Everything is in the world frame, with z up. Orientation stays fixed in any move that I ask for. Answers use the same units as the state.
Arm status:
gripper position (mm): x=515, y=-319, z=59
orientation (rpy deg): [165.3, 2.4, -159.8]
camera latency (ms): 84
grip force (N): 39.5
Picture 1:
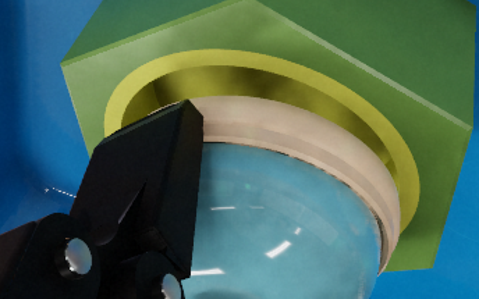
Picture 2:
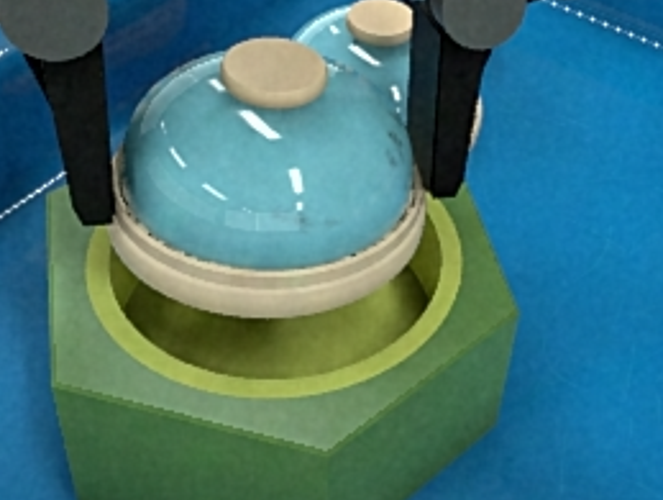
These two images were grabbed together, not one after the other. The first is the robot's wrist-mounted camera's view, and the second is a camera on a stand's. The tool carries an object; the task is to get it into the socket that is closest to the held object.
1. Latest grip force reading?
39.5 N
